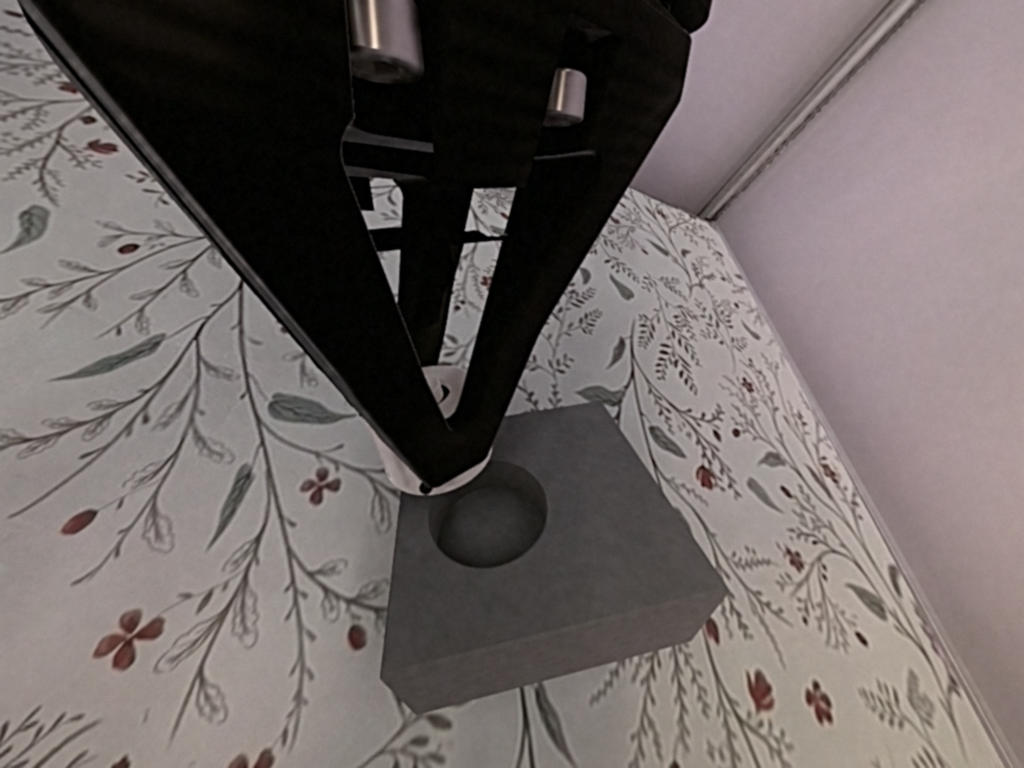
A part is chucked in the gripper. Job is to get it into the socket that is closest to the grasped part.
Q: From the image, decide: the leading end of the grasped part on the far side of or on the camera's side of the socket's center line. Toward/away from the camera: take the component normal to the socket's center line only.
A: Far side
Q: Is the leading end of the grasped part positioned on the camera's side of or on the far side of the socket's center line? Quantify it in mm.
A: Far side, 16.2 mm
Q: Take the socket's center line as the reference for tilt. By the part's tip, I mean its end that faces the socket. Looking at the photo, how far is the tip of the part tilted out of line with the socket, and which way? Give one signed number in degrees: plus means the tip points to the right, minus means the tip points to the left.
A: 2°
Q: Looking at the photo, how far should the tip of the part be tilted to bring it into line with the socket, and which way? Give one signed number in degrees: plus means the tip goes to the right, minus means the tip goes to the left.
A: -2°
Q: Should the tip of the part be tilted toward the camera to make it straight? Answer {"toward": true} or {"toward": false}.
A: {"toward": false}
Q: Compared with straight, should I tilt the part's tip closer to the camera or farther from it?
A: Farther from the camera.
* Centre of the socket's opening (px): (488, 506)
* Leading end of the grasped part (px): (440, 450)
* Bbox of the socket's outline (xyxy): [428, 460, 547, 567]
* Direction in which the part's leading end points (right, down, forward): [0.10, 0.83, 0.55]
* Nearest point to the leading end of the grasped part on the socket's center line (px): (485, 490)
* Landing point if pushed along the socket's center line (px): (444, 465)
